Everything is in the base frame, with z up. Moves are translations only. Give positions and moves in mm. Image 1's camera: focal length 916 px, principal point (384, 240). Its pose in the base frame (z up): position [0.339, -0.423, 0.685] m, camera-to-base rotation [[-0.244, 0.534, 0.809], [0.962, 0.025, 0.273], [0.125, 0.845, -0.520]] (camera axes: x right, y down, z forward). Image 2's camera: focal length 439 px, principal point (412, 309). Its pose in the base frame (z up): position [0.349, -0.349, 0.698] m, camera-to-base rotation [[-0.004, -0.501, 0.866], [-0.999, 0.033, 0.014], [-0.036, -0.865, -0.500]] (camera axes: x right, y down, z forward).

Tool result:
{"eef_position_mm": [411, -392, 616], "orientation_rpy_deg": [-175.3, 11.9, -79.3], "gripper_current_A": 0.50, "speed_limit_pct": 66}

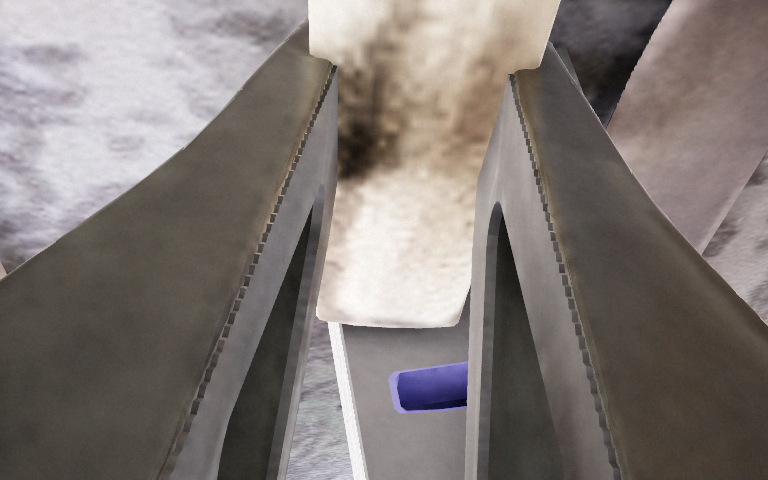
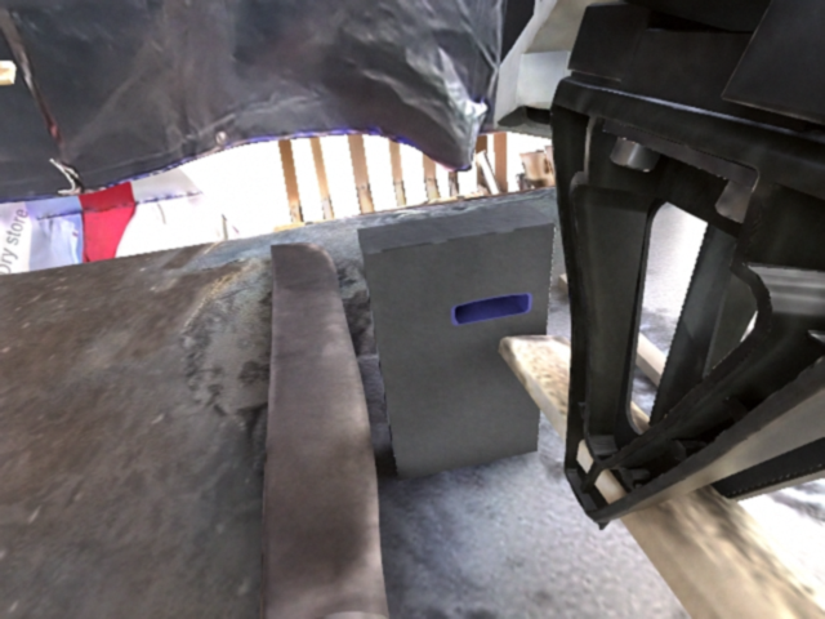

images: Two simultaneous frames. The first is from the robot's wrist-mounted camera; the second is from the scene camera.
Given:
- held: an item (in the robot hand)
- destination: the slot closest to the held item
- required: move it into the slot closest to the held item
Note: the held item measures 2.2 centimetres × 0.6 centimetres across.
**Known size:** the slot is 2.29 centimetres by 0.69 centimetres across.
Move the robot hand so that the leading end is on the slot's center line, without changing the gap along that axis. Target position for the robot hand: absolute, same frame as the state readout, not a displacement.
[409, -380, 628]

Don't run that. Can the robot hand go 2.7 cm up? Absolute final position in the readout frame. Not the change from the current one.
[411, -392, 643]
